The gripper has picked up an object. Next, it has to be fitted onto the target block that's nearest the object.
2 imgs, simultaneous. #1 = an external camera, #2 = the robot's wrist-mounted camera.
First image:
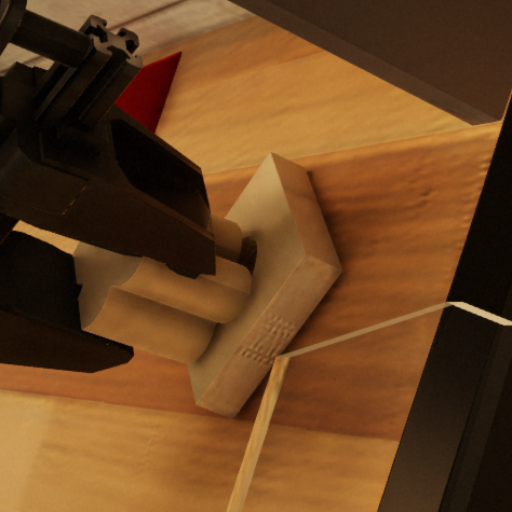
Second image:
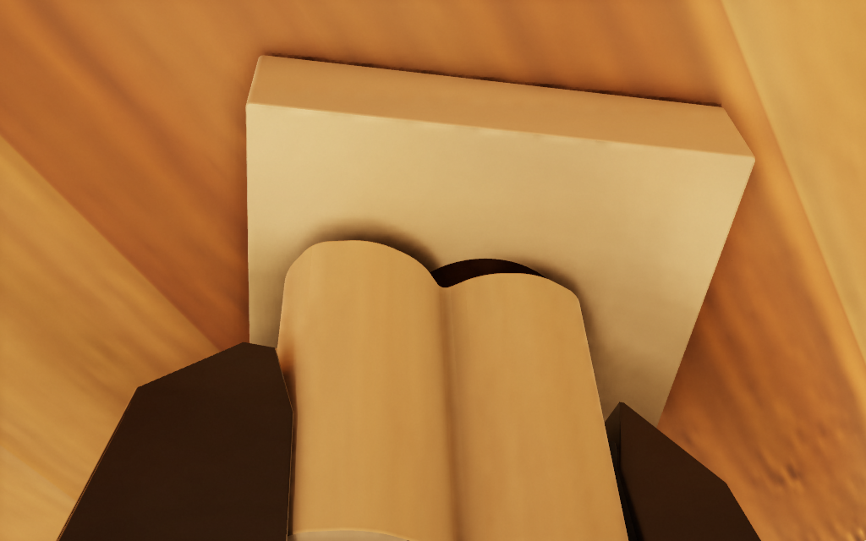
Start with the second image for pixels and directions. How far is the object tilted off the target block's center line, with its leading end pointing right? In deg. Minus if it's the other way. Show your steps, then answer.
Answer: Leading end at [413, 348]
10 mm back along its center line: [416, 438]
If it were straight, that would be at [416, 428]
The difference has a component of 1.5 px left
At about 11.74 px/mm, that's 1.5 / 11.74 = 0.1 mm
Its tail end leans asin(0.1 / 10) = 1° that way, so its leading end points right
=> 1

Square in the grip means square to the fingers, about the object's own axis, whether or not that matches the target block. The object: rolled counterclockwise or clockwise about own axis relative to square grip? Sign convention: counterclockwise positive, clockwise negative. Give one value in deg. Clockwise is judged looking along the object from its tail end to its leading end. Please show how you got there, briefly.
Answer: Across its leading end, its midline runs from [271, 323] to [545, 371]
Square in the fingers, that would run from [272, 321] to [544, 372]
So it's rolled about 1° counterclockwise
=> 1

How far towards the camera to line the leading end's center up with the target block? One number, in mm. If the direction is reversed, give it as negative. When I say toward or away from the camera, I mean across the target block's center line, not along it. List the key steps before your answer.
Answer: The second image: leading end at [413, 348], target block at [475, 331]
The first image: leading end at [211, 293], target block at [234, 274]
Let g be the gap along the axis, d the offset away from the second image's camera, and s the offset to the right in the second image
s ≈ -5.9 mm
In the second image it looks 0.9 mm out along the axis: 0.66 g + 0.75 d + 0.04 s = 0.9
In the first image it looks 2.8 mm out along the axis: 0.92 g - 0.37 d - 0.1 s = 2.8
Solving: g = 2.2 mm, d = -0.4 mm
=> -0.4

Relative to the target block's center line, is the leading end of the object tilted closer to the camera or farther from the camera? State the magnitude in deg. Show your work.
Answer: If it were straight, the object would be seen about 42° from end-on
It's seen about 50° from end-on
Its tail end leans 50 - 42 = 8° farther from the camera, so its leading end points closer to the camera
=> closer, 8 degrees

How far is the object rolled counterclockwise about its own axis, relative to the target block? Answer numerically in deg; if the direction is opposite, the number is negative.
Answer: -11
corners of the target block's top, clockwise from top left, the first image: [270, 146], [305, 252], [195, 410], [172, 293]
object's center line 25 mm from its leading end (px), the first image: [111, 257]
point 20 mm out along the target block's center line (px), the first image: [152, 239]
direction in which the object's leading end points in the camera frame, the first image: [0.77, 0.32, 0.55]
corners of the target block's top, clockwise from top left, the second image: [244, 103], [768, 147], [635, 488], [249, 472]
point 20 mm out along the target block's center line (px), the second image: [495, 500]
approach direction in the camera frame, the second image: [-0.04, -0.61, 0.79]
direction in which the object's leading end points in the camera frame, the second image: [-0.04, -0.71, 0.70]
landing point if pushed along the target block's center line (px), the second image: [413, 332]
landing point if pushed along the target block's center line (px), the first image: [220, 296]
